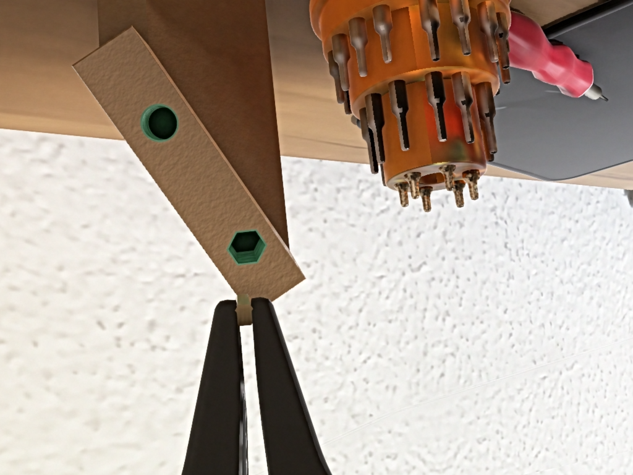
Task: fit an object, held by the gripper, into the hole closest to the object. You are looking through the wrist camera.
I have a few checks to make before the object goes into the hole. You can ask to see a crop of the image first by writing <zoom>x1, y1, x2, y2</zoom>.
<zoom>160, 190, 340, 370</zoom>
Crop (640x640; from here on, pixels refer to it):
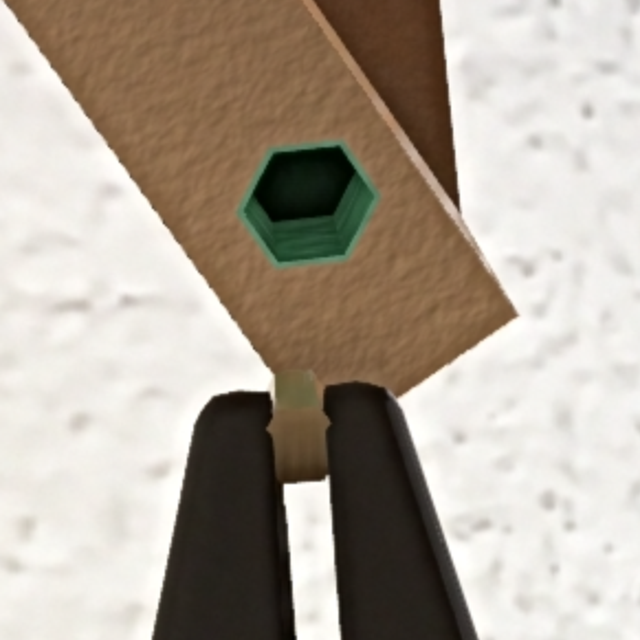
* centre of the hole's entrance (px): (308, 204)
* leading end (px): (292, 382)
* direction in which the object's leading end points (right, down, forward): [-0.12, -0.02, 0.99]
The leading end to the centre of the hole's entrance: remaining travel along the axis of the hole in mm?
Unclear when looking along the axis: roughly 0 to 12 mm. A look from the side would help.
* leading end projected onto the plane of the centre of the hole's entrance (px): (288, 354)
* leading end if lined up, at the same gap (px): (313, 224)
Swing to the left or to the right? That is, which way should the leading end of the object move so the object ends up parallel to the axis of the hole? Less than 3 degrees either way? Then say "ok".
ok
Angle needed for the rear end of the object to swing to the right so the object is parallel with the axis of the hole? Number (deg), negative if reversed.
+1
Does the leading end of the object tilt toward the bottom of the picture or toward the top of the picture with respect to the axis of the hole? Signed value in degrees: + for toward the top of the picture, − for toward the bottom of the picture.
-7
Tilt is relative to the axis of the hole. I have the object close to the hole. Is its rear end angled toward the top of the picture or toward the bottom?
Top
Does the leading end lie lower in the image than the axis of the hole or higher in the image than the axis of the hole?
lower
